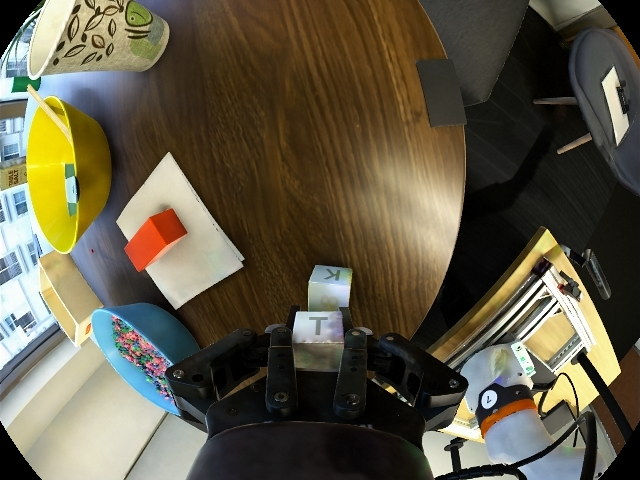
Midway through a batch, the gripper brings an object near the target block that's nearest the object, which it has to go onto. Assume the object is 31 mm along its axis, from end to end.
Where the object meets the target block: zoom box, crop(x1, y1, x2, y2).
crop(250, 230, 390, 370)
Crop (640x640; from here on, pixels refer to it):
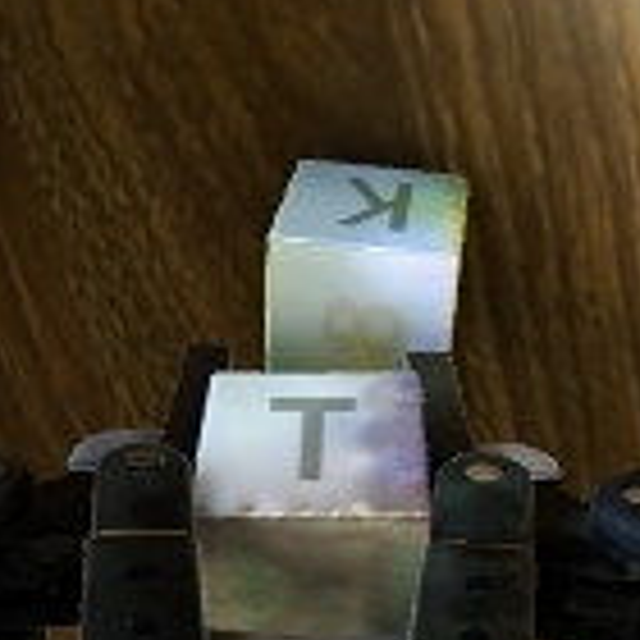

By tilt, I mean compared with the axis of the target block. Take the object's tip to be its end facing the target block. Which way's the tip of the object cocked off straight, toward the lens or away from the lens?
Away

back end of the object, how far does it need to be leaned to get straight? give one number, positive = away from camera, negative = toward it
+3°

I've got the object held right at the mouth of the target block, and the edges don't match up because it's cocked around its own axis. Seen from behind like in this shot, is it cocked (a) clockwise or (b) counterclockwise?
b

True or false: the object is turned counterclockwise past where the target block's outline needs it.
True

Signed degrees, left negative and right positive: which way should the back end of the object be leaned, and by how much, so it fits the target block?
-8°

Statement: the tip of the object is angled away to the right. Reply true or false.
false

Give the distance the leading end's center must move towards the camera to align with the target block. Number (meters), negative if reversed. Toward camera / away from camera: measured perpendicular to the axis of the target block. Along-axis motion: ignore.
+0.0097

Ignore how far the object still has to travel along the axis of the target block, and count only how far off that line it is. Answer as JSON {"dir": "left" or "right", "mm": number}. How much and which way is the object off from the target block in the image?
{"dir": "left", "mm": 1.3}

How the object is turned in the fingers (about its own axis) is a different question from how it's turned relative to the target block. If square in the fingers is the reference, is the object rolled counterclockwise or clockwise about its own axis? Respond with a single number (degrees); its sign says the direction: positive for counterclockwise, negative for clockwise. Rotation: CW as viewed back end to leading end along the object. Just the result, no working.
+2

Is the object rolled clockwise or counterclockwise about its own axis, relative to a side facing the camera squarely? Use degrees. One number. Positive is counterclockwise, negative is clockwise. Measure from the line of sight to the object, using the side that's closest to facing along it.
+3
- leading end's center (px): [316, 450]
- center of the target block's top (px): [357, 327]
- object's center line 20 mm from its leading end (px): [312, 542]
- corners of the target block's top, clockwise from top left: [265, 236], [460, 257], [443, 410], [264, 388]
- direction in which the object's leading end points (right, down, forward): [0.03, -0.33, 0.95]
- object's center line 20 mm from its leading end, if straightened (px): [291, 544]
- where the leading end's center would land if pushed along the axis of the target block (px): [337, 372]
